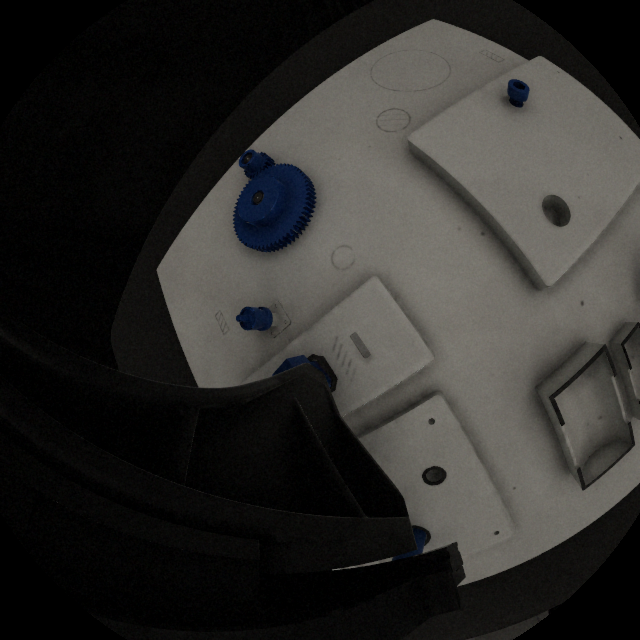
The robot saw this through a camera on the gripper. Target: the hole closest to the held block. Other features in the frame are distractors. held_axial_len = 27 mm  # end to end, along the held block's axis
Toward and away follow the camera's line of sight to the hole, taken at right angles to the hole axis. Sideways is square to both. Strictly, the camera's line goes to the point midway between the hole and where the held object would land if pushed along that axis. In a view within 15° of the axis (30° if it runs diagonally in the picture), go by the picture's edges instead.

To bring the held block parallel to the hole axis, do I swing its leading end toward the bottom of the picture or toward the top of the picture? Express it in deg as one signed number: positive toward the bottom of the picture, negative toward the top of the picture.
1
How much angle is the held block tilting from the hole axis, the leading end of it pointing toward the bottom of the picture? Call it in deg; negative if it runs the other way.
-1
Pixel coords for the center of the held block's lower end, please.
(318, 374)
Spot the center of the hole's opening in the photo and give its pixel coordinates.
(320, 374)
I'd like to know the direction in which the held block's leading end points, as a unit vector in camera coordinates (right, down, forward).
[0.42, 0.01, 0.91]
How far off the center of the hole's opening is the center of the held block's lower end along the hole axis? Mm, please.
1 mm
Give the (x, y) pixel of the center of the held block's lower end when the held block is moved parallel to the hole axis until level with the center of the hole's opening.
(319, 373)
